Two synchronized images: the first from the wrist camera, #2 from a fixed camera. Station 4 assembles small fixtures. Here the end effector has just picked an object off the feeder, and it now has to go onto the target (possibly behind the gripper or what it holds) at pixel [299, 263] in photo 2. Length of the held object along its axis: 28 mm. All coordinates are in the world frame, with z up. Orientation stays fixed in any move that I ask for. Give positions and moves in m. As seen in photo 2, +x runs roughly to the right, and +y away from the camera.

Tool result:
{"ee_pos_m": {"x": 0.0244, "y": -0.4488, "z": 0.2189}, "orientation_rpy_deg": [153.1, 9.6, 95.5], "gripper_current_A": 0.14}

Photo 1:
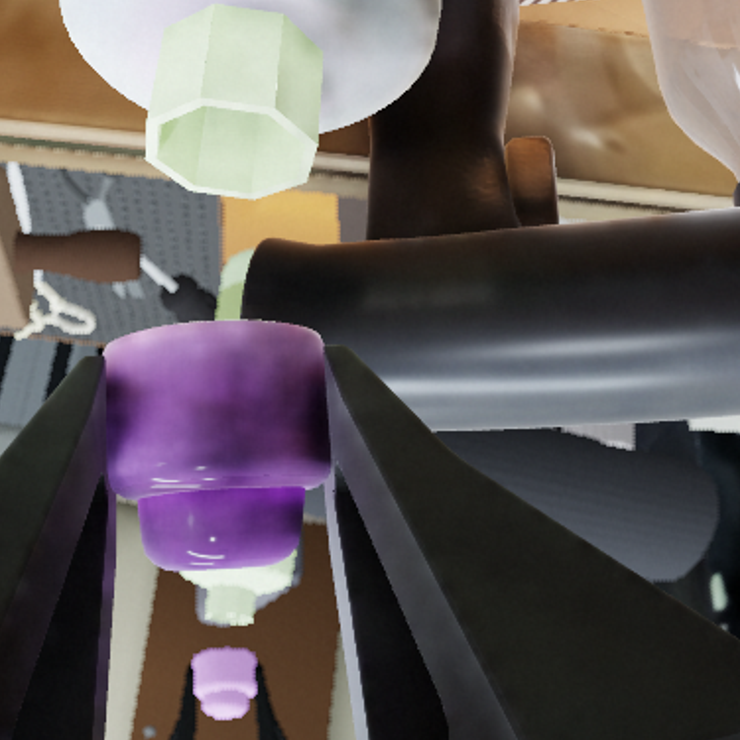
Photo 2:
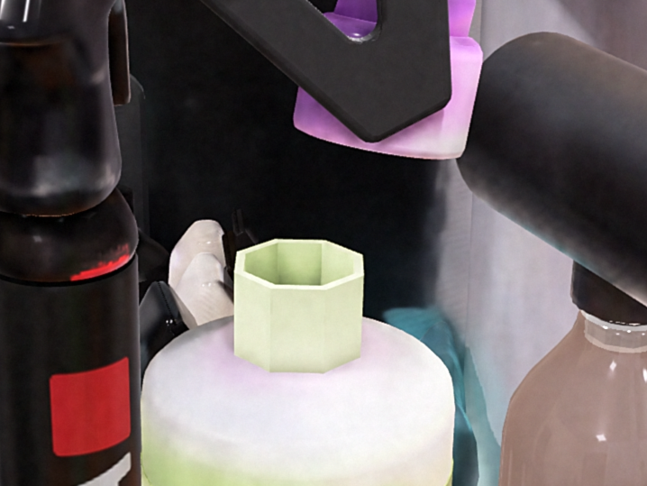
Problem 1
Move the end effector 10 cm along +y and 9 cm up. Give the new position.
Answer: {"x": 0.0244, "y": -0.3488, "z": 0.3089}
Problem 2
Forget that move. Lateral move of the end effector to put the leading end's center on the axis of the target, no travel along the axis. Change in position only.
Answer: {"x": -0.0120, "y": -0.0015, "z": 0.0000}
